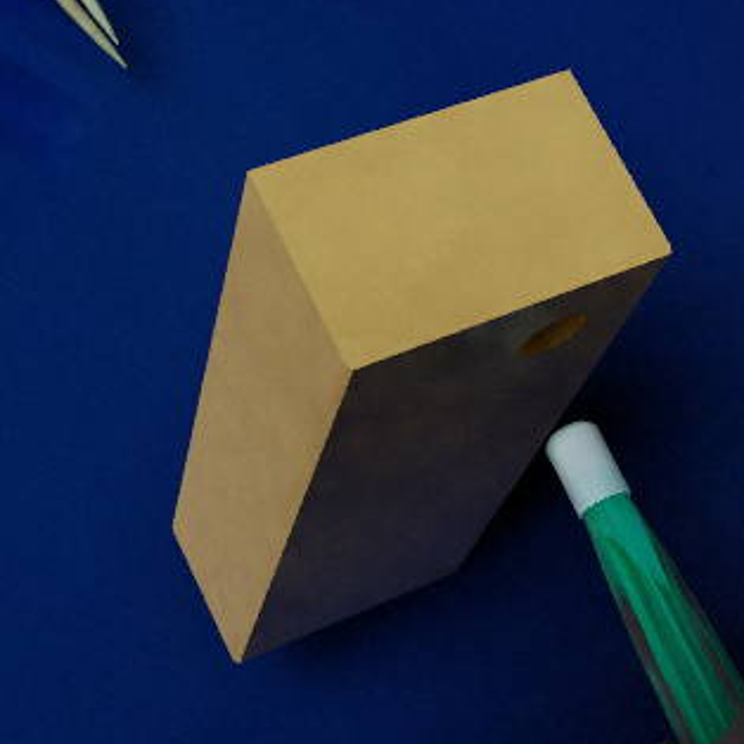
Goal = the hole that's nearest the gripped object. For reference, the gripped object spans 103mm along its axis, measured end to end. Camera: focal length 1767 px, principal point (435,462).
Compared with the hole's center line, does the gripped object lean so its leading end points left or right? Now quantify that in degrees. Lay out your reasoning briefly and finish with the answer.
Leading end at (566,429)
30 mm back along its center line: (713,715)
If it were straight, that would be at (719,713)
The difference has a component of 6.4 px left
At about 11.15 px/mm, that's 6.4 / 11.15 = 0.6 mm
Its back end leans asin(0.6 / 30) = 1° that way, so its leading end points right
So: right, 1°

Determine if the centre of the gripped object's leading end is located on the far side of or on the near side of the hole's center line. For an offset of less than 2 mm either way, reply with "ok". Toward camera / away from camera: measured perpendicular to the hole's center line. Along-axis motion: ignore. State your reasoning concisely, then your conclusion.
Leading end at (566,429), hole at (552,335)
Gap along the axis ≈ 5.9 mm
Pushed straight in, it lands at (537,376)
Its miss has a component of 29.0 px to the far side
Scale that way ≈ 3.04 px/mm
Offset = 29.0 / 3.04 = 9.5 mm
So: far side
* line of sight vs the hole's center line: 73°
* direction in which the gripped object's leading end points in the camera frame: [-0.42, -0.86, 0.29]
